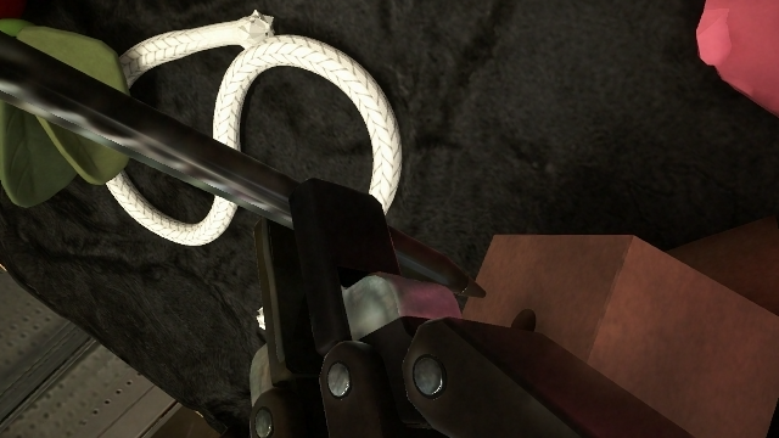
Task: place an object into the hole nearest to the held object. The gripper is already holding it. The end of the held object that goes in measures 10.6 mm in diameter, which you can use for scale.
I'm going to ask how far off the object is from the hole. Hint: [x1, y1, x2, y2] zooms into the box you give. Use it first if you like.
[370, 160, 590, 380]
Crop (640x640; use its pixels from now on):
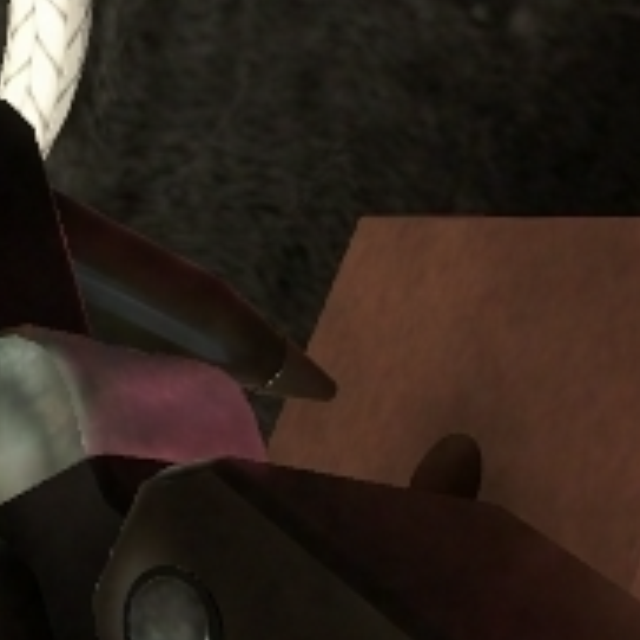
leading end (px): (329, 391)
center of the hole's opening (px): (442, 490)
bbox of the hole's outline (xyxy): [403, 432, 482, 549]
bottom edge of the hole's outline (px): (416, 546)
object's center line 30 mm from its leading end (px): (103, 283)
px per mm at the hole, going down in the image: 10.2
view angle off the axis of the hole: 58°
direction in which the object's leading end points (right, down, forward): [0.74, 0.38, 0.56]
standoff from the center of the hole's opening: 15.7 mm
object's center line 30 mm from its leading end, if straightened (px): (59, 261)
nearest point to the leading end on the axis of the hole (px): (310, 428)
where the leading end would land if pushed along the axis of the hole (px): (459, 454)
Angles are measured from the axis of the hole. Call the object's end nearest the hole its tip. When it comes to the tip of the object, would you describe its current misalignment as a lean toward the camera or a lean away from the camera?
Away
